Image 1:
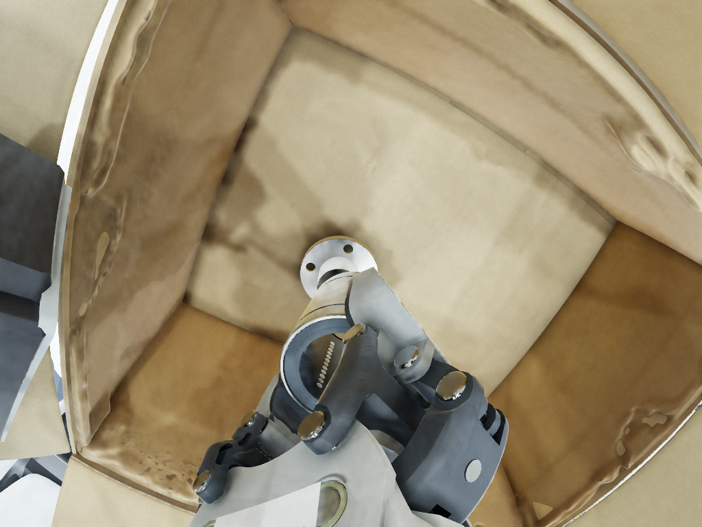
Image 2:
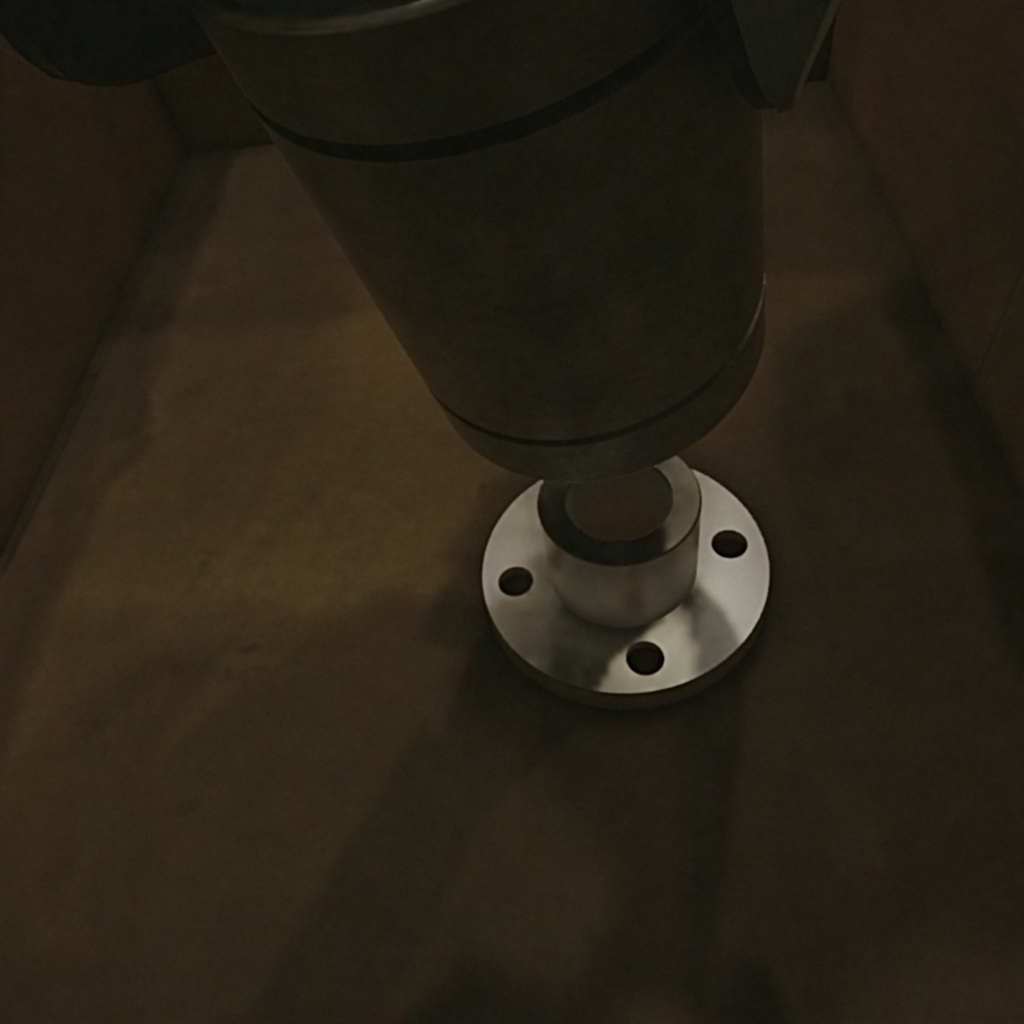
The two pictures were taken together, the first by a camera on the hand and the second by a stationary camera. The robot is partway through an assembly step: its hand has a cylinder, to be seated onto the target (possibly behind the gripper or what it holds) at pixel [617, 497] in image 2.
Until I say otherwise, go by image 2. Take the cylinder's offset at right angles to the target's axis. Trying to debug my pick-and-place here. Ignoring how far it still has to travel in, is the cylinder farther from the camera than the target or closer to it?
Farther

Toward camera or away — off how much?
9.3 mm away from the camera.

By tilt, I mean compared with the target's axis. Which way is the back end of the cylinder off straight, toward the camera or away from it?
Toward the camera, by 11°.

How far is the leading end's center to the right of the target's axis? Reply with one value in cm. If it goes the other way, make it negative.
-0.23

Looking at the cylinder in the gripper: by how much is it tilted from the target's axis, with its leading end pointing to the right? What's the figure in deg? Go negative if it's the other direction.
8

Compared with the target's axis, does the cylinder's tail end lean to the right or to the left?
left

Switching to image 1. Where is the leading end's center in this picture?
(354, 313)

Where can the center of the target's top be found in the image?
(338, 288)

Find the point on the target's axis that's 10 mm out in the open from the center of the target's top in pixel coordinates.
(338, 296)

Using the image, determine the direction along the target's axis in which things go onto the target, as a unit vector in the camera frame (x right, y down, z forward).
[-0.02, -0.40, 0.92]

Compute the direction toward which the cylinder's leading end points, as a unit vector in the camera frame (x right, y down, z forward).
[0.08, -0.21, 0.98]

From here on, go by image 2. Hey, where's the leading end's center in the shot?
(592, 338)

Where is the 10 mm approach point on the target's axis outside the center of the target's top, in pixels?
(615, 459)

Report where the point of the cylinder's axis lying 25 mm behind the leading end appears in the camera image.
(556, 219)

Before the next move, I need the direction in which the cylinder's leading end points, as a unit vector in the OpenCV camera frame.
[0.27, 0.44, 0.86]

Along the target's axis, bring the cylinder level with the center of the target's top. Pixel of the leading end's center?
(601, 458)

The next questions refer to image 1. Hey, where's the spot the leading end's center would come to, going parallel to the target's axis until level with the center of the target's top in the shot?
(353, 291)

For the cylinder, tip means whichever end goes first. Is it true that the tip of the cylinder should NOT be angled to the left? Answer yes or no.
no

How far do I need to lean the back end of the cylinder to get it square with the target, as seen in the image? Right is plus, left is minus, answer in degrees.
6°
